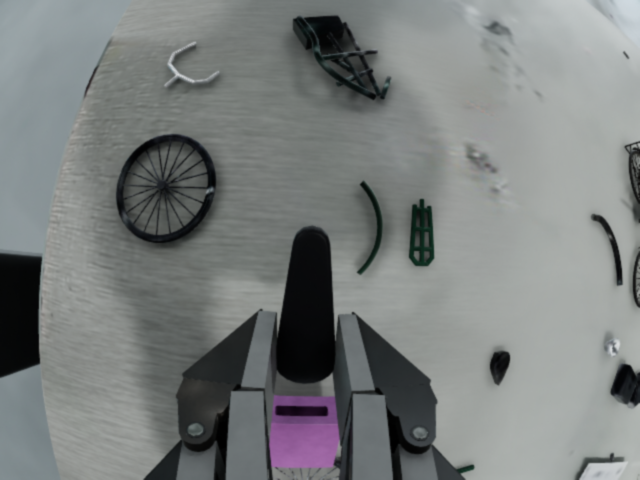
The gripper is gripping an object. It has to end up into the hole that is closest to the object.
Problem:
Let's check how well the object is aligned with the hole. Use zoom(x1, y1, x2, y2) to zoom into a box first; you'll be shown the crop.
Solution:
zoom(120, 180, 420, 480)
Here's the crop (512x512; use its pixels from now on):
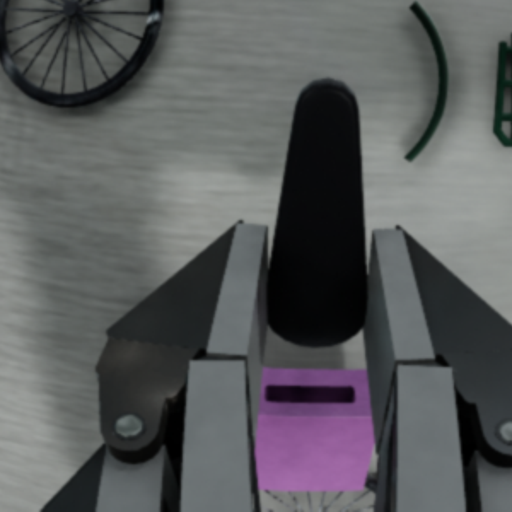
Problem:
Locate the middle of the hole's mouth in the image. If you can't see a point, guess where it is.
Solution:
(310,394)
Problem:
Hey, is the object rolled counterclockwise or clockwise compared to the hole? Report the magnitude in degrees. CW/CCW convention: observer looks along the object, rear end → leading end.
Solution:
2° clockwise
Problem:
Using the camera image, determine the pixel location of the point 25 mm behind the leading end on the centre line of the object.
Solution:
(317,264)
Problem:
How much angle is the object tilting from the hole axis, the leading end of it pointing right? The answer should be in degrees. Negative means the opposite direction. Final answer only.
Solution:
1
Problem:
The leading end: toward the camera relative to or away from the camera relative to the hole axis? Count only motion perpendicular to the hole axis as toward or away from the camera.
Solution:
toward
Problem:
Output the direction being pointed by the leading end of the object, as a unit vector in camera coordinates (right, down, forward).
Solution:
[-0.06, 0.92, 0.39]
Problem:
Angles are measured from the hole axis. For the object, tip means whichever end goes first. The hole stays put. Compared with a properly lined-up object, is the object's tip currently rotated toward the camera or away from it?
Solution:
The tip is rotated 4° away from the camera.
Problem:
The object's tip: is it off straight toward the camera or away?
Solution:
Away, by 4°.
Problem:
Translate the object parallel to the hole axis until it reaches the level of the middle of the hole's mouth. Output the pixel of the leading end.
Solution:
(309,416)
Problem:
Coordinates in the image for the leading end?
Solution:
(314,343)
